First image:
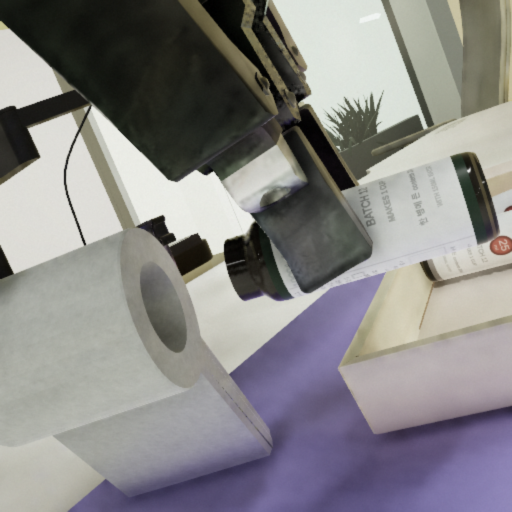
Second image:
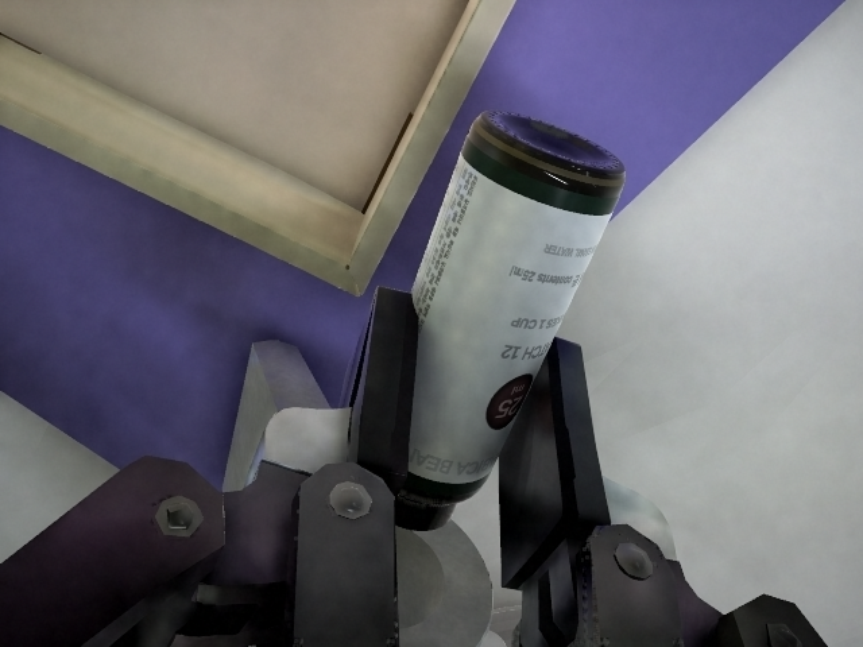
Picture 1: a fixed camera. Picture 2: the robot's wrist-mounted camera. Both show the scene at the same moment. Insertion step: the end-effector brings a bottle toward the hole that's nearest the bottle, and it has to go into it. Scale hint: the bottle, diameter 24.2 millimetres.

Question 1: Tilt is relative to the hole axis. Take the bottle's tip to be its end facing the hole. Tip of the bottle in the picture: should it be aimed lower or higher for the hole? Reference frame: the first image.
lower
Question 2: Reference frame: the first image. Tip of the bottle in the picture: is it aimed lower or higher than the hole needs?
higher
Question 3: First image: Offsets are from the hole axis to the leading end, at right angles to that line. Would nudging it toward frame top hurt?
Yes
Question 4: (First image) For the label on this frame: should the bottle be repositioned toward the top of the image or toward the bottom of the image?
Bottom
